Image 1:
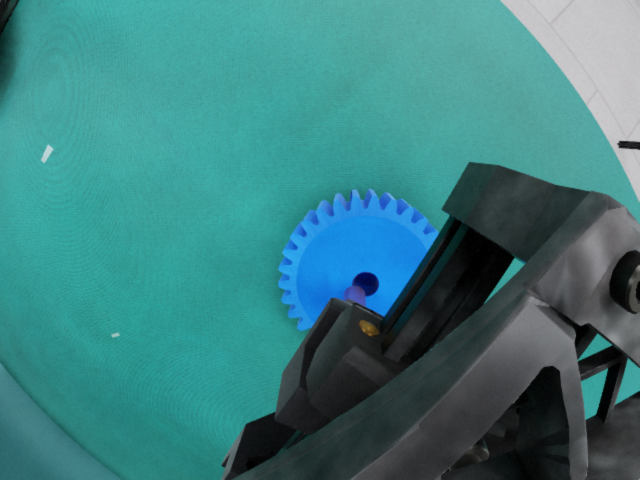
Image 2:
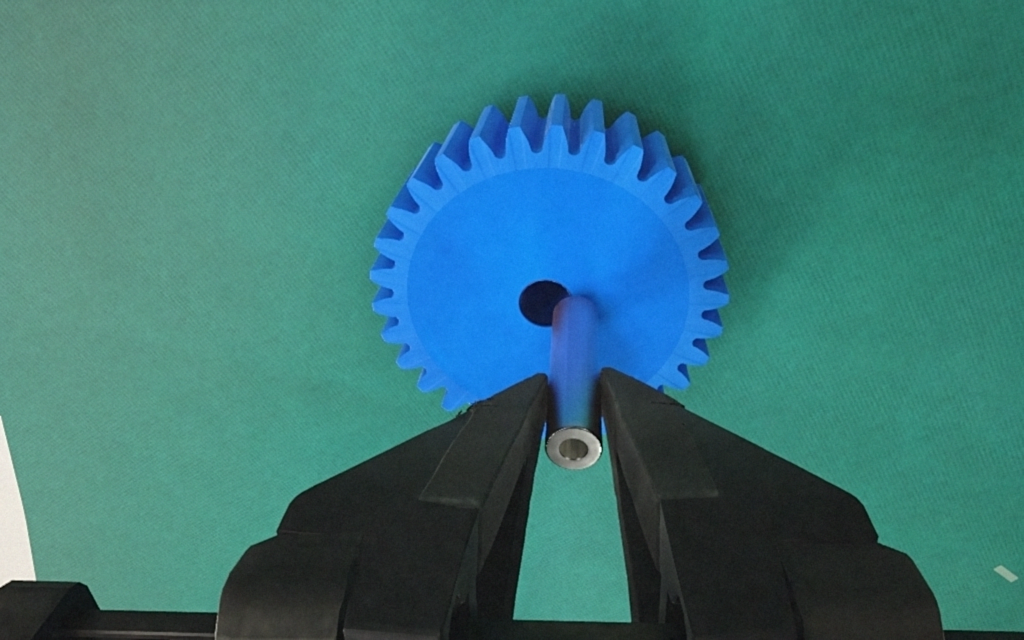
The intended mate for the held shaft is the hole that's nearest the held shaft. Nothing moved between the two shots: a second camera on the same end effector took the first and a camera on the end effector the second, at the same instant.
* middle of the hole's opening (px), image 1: (365, 284)
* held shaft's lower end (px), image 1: (354, 295)
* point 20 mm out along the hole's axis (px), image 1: (367, 300)
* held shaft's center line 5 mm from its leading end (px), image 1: (354, 299)
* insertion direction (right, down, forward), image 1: [0.08, -0.26, 0.96]
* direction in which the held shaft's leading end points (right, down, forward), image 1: [0.11, -0.25, 0.96]
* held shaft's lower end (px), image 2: (575, 314)
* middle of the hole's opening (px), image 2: (545, 303)
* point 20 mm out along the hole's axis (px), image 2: (542, 343)
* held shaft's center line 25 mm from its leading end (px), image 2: (574, 368)
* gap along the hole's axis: 1.7 mm
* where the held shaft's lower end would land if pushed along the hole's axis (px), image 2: (575, 311)
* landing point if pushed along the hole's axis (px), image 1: (354, 294)

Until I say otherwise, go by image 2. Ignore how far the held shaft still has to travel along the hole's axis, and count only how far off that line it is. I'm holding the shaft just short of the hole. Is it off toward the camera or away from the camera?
It's off away from the camera.

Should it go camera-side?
Yes.

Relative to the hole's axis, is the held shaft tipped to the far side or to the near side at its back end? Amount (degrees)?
1.3° to the far side

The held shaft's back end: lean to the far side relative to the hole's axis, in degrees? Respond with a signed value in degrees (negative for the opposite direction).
1.3

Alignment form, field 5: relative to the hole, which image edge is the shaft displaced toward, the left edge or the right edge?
Right edge
